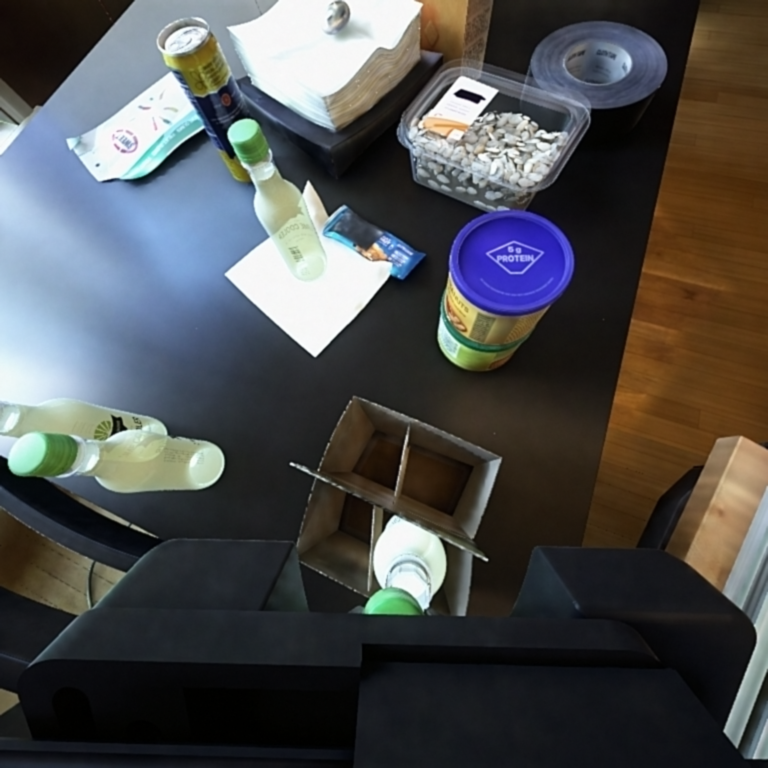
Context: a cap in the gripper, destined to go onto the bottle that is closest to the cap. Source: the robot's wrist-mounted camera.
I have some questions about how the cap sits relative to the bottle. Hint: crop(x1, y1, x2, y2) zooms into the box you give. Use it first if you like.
crop(330, 530, 470, 670)
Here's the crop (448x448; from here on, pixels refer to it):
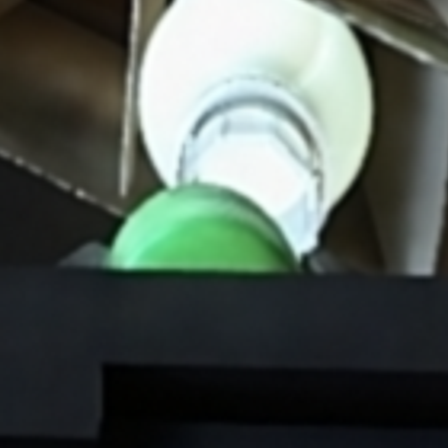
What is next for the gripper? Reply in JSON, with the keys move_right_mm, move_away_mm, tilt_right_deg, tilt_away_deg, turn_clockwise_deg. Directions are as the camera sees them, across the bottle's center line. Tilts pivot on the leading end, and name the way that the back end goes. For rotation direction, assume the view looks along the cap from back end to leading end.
{"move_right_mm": 4.8, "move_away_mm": -5.5, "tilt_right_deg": -5, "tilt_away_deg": 6, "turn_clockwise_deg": 0}
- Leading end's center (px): (202, 299)
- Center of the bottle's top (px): (248, 210)
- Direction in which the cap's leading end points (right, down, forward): [-0.02, 0.38, 0.93]
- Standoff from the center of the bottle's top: 17.4 mm
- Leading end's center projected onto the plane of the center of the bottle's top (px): (210, 247)
